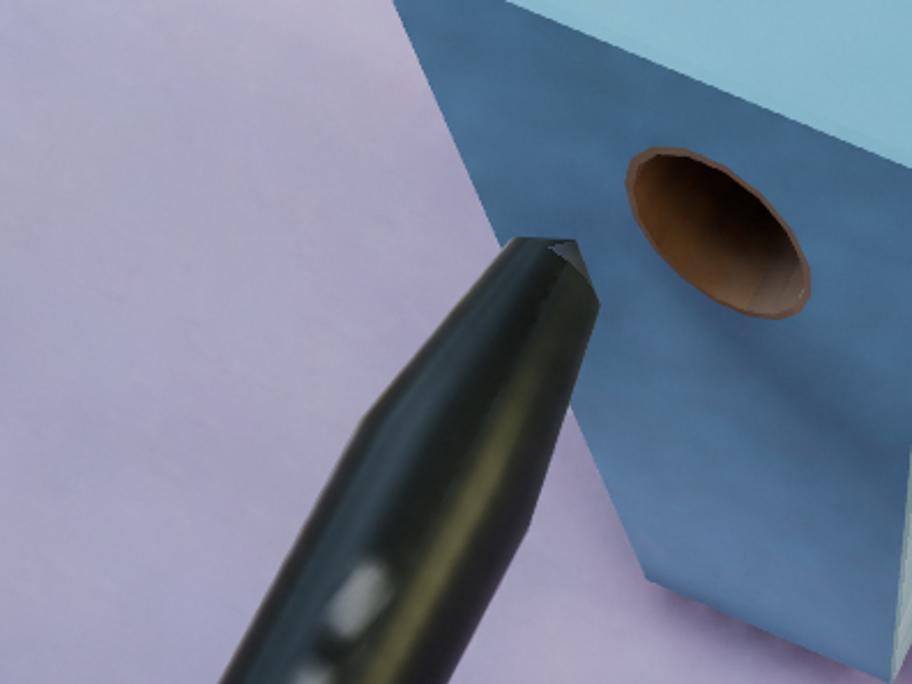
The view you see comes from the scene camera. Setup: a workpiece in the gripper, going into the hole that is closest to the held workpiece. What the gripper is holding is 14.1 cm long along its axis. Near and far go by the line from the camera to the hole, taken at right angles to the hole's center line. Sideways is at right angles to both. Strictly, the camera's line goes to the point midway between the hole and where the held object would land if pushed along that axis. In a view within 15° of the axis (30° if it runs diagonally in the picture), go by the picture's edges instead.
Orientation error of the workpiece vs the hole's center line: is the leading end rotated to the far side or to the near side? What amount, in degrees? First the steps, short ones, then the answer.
If it were straight, the workpiece would be seen about 62° from end-on
It's seen about 66° from end-on
Its rear end leans 66 - 62 = 4° to the far side, so its leading end points to the near side
So: Near side, 4°

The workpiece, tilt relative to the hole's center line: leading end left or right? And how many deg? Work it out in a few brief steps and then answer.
Leading end at [575, 238]
20 mm back along its center line: [424, 519]
If it were straight, that would be at [426, 515]
The difference has a component of 0.8 px left
At about 18.79 px/mm, that's 0.8 / 18.79 = 0.0 mm
Its rear end leans asin(0.0 / 20) = 0° that way
So: 0°
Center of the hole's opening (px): [719, 240]
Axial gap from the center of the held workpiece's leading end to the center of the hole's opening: 3.6 mm
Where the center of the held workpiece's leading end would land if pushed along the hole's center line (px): [601, 191]
